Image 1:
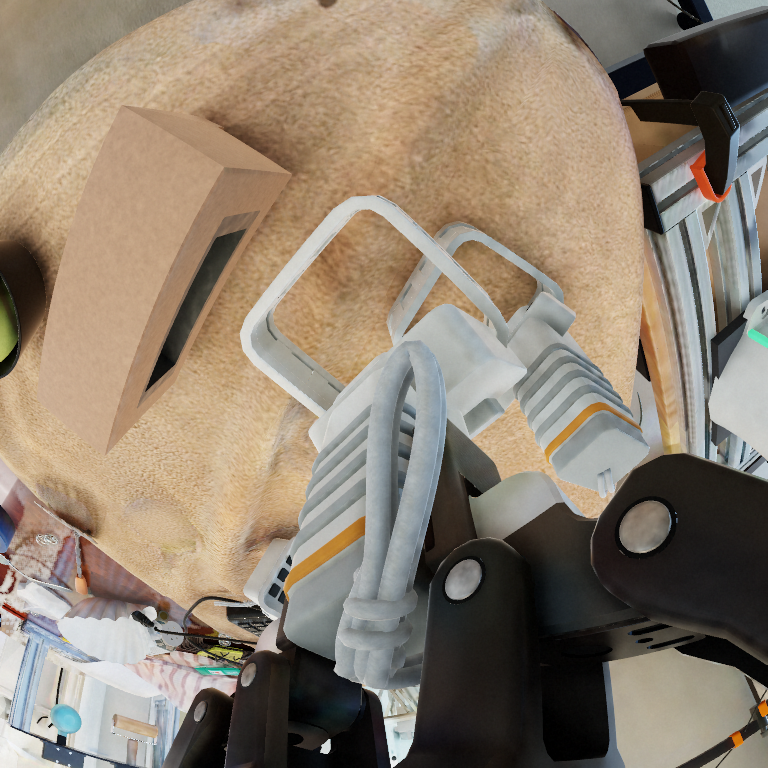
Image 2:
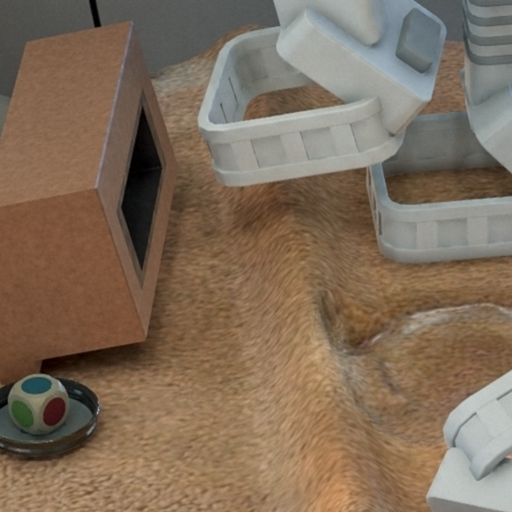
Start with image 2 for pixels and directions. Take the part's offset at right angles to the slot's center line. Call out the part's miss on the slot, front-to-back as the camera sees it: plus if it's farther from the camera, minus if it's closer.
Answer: +39.0 mm
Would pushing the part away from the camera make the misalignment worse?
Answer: Yes
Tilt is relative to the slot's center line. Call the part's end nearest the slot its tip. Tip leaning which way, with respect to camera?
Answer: Away from the camera.
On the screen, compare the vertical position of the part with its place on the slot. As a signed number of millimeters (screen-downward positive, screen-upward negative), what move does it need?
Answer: +23.0 mm
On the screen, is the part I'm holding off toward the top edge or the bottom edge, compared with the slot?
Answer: top
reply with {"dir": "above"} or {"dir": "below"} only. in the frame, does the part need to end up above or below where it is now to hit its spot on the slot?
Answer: {"dir": "below"}
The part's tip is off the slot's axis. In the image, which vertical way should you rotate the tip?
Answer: Down
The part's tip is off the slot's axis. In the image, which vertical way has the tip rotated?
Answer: Up
